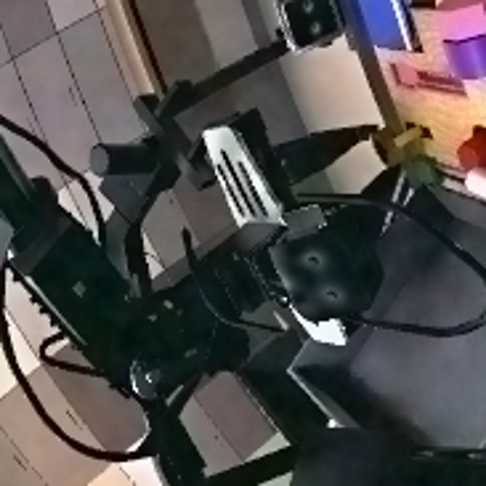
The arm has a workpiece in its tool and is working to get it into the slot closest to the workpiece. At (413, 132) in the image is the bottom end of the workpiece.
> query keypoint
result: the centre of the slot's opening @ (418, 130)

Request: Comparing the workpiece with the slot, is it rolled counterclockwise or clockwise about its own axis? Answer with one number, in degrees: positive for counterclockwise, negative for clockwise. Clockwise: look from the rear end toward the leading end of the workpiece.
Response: 18
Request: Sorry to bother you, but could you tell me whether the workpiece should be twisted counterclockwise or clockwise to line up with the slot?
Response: Clockwise
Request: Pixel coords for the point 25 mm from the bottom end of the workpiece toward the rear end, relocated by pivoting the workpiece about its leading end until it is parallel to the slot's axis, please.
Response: (385, 149)
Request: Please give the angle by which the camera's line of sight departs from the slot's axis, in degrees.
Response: 68°
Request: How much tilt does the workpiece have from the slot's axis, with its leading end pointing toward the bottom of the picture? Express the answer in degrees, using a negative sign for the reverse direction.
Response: 2
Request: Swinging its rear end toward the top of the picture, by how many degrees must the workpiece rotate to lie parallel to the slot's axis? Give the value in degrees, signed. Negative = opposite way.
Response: -2
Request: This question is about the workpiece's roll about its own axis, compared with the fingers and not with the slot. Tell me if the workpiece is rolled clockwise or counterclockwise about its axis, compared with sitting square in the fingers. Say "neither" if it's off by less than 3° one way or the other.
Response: Counterclockwise
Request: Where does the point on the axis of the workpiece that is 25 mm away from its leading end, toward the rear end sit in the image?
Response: (384, 148)
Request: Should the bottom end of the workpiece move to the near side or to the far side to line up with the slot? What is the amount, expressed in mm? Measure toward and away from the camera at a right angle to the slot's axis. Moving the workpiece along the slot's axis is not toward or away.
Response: Unclear from this view: somewhere between 12.0 mm to the near side and 10.0 mm to the far side. A closer look or another angle would help.
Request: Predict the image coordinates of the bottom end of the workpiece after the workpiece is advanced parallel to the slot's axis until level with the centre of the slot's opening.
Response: (415, 131)
